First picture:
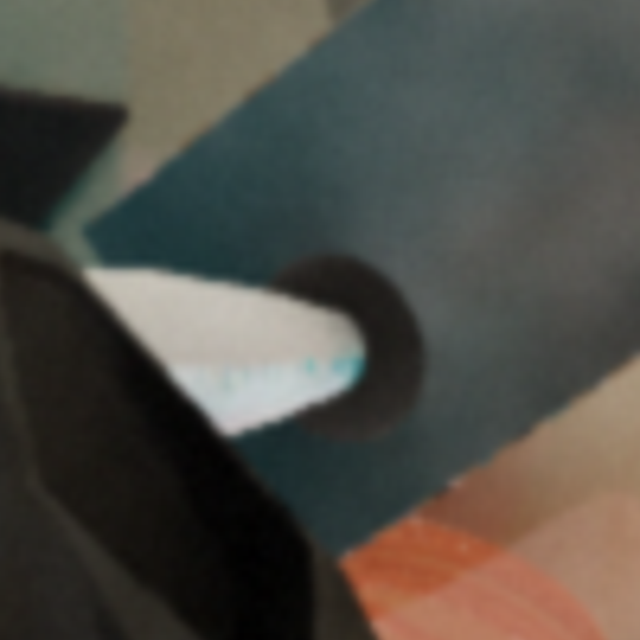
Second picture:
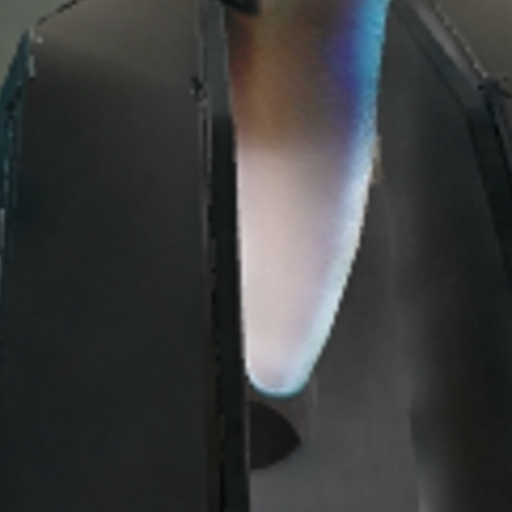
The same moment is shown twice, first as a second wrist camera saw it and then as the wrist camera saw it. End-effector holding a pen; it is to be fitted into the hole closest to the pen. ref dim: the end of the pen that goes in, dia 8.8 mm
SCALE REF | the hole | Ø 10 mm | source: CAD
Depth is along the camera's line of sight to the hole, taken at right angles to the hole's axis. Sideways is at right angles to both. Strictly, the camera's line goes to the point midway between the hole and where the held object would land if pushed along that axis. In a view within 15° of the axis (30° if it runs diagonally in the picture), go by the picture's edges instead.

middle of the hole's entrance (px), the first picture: (337, 348)
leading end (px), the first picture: (338, 351)
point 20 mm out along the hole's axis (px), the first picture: (140, 459)
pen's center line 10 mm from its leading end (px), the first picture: (224, 358)
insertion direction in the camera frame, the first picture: [0.49, -0.14, 0.86]
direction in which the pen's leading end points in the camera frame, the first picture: [0.57, 0.08, 0.82]
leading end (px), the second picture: (277, 375)
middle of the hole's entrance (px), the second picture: (240, 391)
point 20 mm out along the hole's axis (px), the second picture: (242, 288)
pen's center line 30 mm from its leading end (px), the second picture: (297, 77)
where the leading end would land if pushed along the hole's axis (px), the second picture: (276, 392)
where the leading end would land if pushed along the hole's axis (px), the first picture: (372, 331)

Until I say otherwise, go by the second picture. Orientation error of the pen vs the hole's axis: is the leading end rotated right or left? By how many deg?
0°

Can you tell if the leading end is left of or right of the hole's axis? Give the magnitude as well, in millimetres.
right, 2.3 mm

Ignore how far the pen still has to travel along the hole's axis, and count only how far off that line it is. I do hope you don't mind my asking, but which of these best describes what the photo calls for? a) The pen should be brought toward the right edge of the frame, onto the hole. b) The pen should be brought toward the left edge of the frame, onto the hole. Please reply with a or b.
b

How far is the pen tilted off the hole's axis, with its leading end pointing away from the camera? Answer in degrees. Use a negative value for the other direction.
-13

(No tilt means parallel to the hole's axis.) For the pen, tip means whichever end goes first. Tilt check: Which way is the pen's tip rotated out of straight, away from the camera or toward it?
The tip is rotated 13° toward the camera.

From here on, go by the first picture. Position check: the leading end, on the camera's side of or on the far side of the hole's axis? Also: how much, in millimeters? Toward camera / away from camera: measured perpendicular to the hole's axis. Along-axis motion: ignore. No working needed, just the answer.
camera's side, 2.3 mm

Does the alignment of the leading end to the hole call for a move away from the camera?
yes
